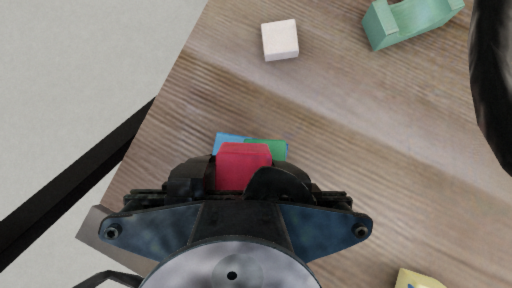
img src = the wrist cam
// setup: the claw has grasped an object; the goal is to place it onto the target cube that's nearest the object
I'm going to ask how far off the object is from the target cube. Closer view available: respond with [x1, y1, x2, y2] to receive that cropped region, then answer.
[190, 120, 320, 250]
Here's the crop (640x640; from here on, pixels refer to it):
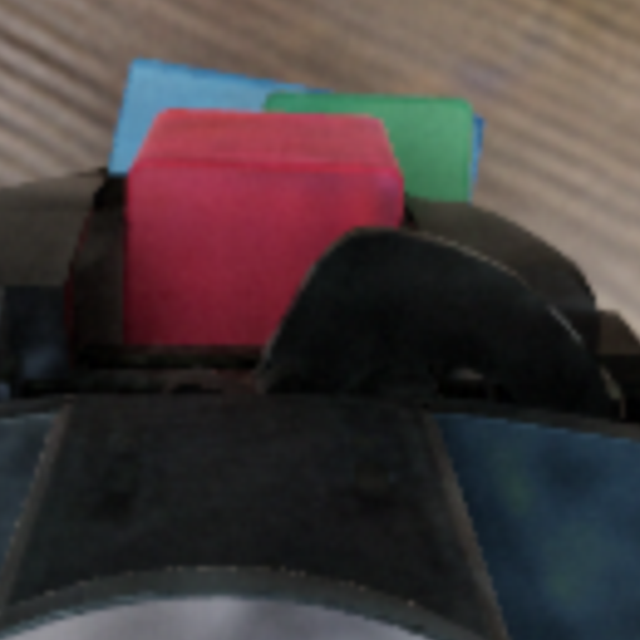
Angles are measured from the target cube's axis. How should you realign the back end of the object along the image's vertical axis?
Tilt it up
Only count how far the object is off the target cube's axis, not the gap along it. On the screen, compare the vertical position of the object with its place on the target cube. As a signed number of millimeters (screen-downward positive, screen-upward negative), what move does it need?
-3.1 mm
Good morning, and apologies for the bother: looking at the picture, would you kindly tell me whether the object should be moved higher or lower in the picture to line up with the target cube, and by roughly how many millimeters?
Higher, by 3.1 mm
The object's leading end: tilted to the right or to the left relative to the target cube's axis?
Left
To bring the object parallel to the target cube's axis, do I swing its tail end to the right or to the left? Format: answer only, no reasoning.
Left
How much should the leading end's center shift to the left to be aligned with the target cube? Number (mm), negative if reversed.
-12.4
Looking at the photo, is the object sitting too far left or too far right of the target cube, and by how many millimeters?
Too far left, 12.4 mm
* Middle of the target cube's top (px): (362, 200)
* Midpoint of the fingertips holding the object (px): (259, 260)
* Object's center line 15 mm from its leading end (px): (262, 258)
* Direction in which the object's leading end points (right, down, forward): [-0.05, -0.19, 0.98]
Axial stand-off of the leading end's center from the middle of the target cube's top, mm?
Hard to tell from nearly end-on: probably 0 to 11 mm. A look from the side would help.
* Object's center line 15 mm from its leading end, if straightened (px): (243, 225)
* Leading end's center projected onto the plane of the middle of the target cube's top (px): (272, 222)
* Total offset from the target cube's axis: 12.7 mm
